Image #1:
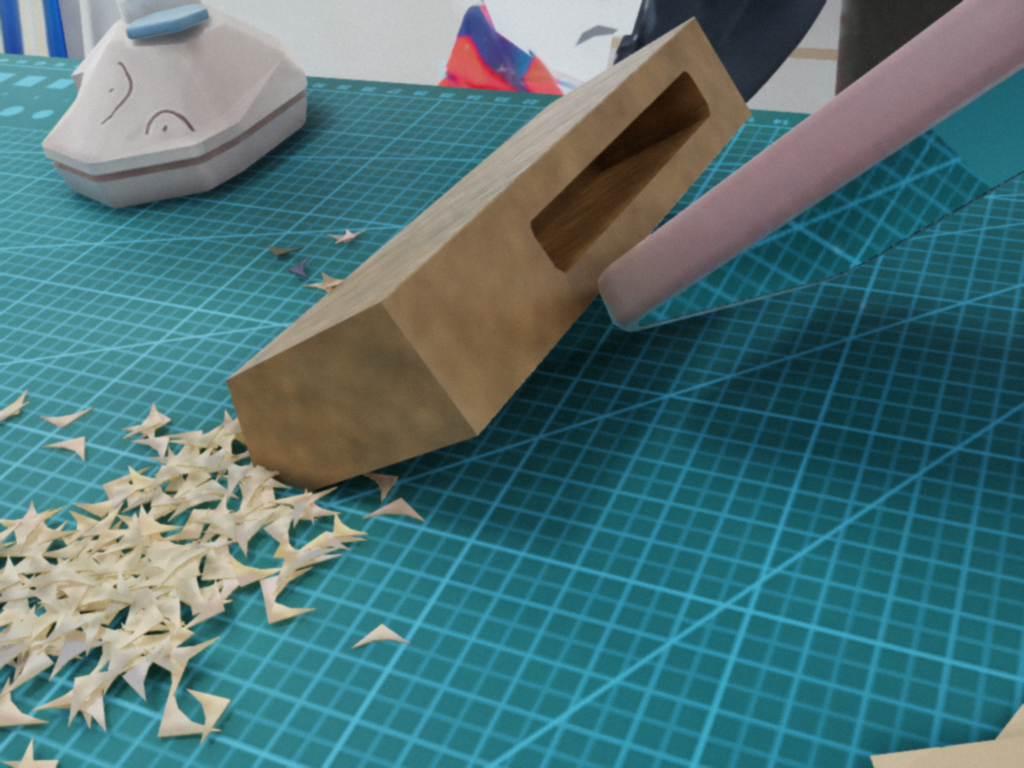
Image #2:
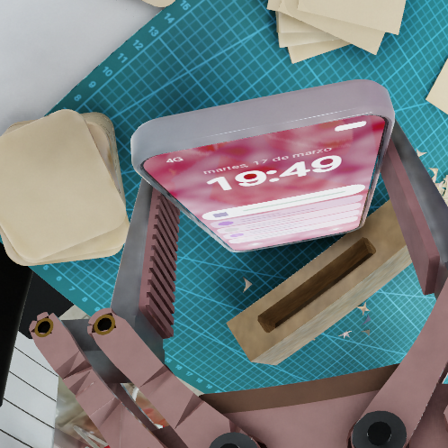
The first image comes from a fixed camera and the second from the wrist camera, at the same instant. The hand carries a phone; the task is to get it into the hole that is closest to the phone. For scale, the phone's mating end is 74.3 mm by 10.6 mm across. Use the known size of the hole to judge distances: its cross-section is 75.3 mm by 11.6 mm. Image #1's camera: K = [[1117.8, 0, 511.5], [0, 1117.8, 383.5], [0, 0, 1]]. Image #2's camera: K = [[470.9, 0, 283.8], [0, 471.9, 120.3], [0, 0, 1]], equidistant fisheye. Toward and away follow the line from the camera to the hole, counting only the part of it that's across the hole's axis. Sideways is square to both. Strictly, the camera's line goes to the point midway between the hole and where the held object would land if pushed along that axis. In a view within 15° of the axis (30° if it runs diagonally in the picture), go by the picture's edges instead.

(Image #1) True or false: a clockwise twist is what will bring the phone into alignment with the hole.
False

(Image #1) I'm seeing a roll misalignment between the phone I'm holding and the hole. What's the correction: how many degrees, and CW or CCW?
26° CCW

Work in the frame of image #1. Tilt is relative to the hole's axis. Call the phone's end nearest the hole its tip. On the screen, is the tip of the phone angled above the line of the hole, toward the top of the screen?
No

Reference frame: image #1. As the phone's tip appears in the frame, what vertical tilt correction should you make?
Tip tilted up

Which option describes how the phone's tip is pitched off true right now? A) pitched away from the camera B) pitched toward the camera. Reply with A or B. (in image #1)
A

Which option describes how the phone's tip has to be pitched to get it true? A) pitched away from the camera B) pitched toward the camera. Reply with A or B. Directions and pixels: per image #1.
B

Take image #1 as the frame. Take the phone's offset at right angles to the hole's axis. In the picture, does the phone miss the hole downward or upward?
It misses downward in the picture.

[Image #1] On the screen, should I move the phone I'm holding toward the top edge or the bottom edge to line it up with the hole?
top

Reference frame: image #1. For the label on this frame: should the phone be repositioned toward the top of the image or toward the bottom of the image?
Top
